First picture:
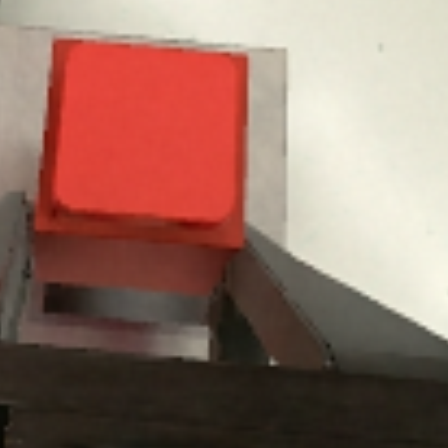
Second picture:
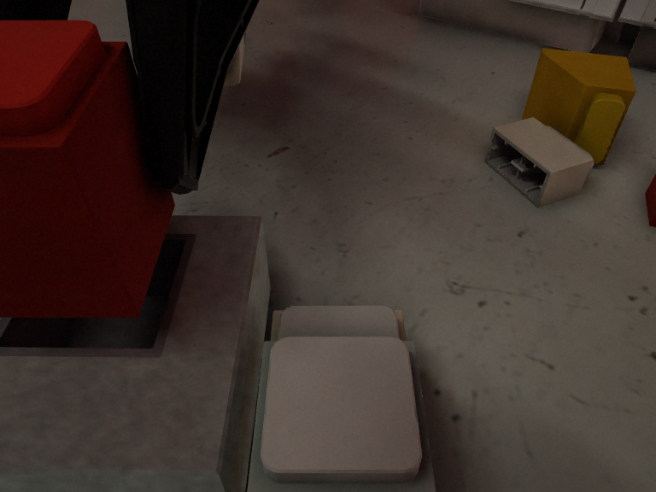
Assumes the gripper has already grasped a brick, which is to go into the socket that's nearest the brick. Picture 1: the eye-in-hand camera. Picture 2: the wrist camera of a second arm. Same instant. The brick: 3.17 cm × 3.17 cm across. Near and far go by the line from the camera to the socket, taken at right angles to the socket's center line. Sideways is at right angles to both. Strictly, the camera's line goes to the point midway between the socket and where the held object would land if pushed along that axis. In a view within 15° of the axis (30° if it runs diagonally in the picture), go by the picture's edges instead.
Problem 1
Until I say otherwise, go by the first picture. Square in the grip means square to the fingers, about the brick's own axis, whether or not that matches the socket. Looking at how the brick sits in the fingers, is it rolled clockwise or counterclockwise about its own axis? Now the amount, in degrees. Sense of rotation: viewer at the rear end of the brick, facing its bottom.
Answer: 0 degrees

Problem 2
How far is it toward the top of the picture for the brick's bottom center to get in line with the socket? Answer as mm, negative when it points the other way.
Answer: -3.1

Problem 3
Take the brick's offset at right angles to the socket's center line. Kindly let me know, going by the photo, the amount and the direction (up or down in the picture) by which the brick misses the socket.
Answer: Up, 3.1 mm

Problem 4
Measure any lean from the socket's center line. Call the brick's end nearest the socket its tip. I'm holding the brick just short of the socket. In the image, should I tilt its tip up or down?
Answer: Up

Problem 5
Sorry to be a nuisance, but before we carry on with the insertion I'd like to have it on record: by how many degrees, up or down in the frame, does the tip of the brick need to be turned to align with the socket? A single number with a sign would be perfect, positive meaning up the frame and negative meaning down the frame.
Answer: +2°

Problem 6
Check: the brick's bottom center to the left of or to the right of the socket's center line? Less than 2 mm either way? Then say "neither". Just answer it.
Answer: neither

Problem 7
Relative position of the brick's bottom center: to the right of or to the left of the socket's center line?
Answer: Left
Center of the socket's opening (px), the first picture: [131, 233]
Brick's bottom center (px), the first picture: [128, 202]
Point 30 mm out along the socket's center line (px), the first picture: [142, 199]
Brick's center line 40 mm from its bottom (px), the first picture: [146, 135]
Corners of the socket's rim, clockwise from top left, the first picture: [56, 146], [217, 160], [210, 326], [39, 312]
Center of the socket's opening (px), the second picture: [100, 288]
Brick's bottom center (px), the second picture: [82, 255]
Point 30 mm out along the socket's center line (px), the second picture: [51, 182]
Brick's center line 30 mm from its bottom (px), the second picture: [19, 131]
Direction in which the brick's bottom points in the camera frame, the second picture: [0.01, 0.70, 0.72]
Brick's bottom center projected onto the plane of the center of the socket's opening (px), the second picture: [102, 298]
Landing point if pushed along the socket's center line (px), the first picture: [124, 218]
